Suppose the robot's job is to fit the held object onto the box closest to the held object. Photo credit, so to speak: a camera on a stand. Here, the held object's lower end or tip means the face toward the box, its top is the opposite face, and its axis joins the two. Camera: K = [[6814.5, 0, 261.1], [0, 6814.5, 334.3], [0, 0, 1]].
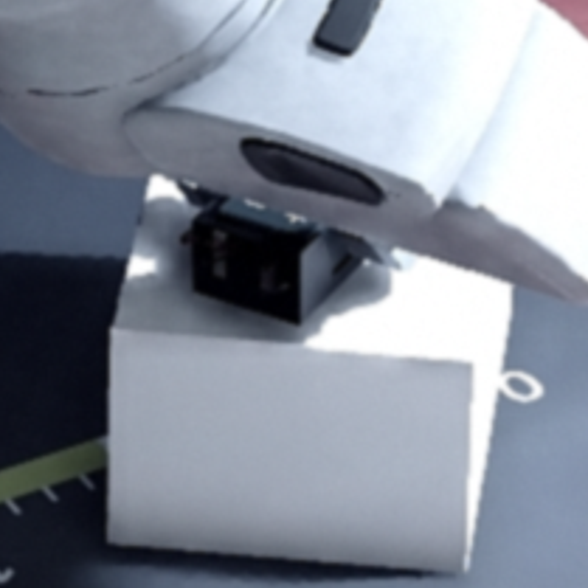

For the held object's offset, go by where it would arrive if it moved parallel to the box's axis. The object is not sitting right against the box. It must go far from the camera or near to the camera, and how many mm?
Far from the camera, by 18.4 mm.
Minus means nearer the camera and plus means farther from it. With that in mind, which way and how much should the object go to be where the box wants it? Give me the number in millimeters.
+18.4 mm
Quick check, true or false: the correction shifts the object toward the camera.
False
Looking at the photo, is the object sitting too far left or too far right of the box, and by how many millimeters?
Too far left, 3.5 mm
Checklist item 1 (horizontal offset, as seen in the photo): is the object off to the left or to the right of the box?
Left
